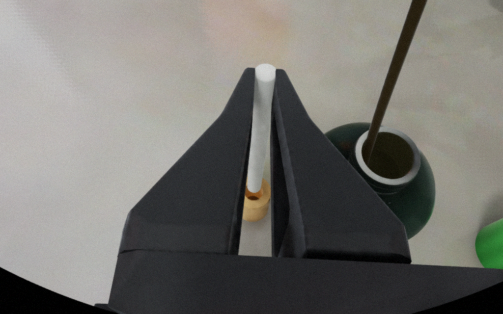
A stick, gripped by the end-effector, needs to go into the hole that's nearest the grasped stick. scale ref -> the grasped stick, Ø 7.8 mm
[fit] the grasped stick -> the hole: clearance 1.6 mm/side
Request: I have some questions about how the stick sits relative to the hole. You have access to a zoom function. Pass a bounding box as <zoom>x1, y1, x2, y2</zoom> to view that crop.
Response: <zoom>210, 120, 310, 220</zoom>
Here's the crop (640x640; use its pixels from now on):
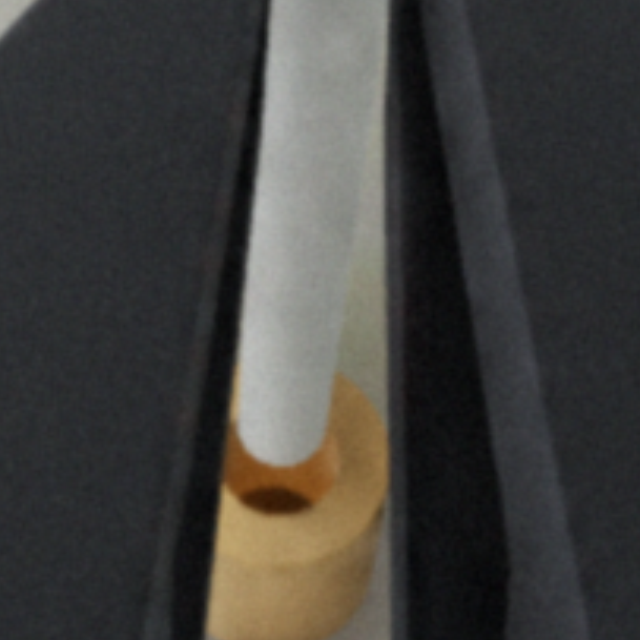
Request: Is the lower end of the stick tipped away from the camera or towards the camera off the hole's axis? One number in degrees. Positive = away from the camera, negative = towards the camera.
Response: 0.0
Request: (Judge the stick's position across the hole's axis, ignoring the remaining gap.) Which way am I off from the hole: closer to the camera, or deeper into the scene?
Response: Deeper into the scene.
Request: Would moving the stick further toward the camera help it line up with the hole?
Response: Yes
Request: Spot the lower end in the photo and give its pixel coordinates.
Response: [281, 428]
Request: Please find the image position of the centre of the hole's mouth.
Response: [278, 458]
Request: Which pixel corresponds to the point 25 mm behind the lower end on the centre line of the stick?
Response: [293, 314]
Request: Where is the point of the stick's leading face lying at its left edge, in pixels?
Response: [237, 425]
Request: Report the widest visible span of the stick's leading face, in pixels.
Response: 88
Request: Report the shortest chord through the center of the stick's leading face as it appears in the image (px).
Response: 80
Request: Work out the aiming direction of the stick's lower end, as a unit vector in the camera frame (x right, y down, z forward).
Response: [-0.03, 0.44, 0.90]
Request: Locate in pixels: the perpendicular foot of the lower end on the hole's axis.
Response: [279, 447]
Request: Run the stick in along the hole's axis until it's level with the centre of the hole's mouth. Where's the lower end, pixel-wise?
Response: [280, 439]
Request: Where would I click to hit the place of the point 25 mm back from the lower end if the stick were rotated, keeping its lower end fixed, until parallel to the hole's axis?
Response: [289, 314]
